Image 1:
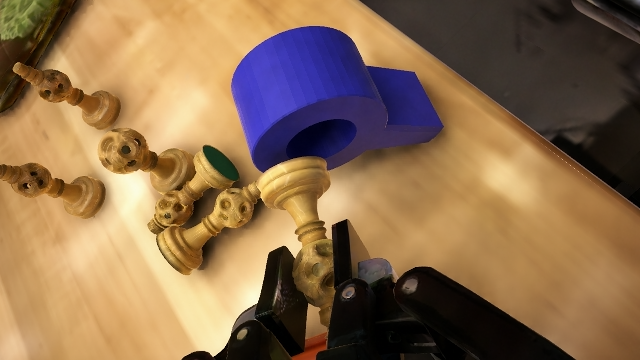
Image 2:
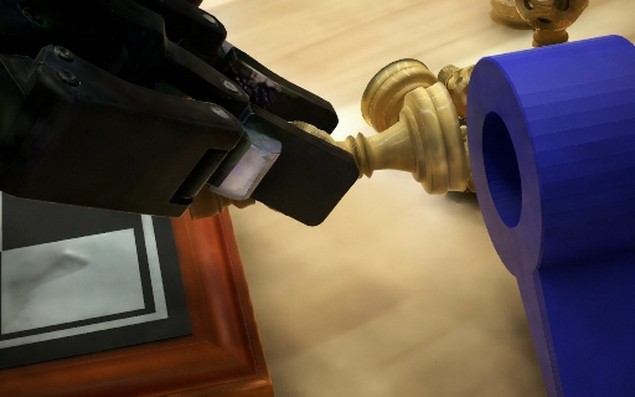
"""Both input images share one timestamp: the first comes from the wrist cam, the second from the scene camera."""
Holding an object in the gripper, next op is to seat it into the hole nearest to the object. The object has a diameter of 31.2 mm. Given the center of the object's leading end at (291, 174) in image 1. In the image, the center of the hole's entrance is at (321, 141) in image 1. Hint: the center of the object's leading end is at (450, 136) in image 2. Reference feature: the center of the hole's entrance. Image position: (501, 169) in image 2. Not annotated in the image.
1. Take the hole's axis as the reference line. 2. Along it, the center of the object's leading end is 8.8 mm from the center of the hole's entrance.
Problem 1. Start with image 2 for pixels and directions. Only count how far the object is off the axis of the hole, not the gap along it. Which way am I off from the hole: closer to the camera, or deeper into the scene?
Deeper into the scene.

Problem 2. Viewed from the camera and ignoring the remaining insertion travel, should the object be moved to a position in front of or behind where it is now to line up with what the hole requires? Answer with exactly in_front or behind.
in_front

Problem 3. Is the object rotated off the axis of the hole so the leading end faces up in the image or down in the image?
up

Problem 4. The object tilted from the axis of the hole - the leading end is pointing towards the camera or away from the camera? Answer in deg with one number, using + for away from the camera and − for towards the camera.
-3

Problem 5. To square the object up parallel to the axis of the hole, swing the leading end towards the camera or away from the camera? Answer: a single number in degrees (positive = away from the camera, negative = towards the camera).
+3

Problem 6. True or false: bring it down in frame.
True

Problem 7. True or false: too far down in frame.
False
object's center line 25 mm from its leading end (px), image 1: (310, 228)
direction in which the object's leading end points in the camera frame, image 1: [-0.32, -0.88, 0.35]
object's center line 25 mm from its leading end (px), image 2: (363, 156)
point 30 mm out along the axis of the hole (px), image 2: (393, 190)
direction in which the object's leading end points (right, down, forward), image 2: [0.97, -0.22, 0.09]
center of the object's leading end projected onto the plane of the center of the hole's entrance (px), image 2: (481, 131)
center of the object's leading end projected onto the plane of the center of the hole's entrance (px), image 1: (285, 157)
